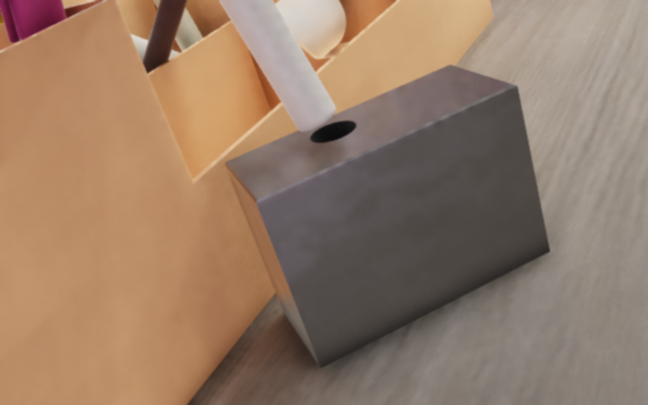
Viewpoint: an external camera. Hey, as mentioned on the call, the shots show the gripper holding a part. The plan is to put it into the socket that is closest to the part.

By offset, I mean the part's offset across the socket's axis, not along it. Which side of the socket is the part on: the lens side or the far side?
the lens side
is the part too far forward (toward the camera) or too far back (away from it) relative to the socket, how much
too far forward, 2.5 mm
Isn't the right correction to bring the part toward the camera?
No
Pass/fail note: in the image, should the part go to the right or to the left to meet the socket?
To the right
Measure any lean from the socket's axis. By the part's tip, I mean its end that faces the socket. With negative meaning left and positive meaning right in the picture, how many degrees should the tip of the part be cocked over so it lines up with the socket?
-13°
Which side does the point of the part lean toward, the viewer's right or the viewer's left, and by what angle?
The viewer's right, 13°
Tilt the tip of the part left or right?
Left
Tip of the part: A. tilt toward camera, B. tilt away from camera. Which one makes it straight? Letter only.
B
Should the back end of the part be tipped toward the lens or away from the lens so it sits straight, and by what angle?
Toward the lens, 9°
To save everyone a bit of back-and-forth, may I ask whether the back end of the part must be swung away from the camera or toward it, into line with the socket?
Toward
